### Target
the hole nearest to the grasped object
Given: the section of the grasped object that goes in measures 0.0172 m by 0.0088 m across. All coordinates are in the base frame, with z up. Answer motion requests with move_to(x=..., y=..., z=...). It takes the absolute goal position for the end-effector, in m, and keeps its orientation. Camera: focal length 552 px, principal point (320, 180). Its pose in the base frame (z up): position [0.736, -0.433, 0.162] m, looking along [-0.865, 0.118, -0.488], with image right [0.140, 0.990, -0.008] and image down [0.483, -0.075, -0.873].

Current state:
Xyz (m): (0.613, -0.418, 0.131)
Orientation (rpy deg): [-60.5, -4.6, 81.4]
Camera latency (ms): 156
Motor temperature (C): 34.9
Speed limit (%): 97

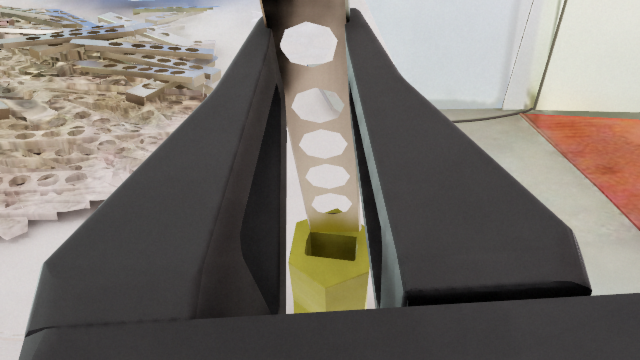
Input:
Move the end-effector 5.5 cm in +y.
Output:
move_to(x=0.613, y=-0.363, z=0.131)
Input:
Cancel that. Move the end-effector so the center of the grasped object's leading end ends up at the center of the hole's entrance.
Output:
move_to(x=0.612, y=-0.419, z=0.121)
